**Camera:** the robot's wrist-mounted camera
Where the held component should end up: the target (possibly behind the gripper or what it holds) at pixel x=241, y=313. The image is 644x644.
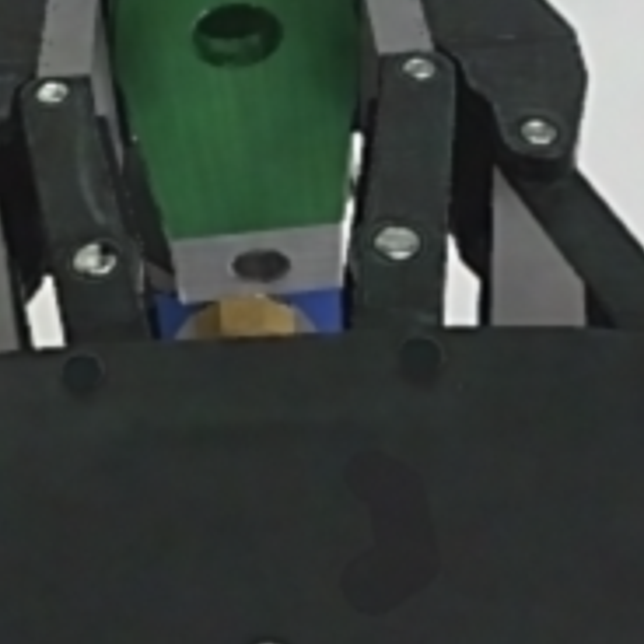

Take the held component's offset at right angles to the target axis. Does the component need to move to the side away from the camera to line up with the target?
Yes

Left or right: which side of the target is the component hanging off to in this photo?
right

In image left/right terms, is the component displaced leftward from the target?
No

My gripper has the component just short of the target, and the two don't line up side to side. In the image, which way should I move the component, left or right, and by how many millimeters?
Left, 4 mm
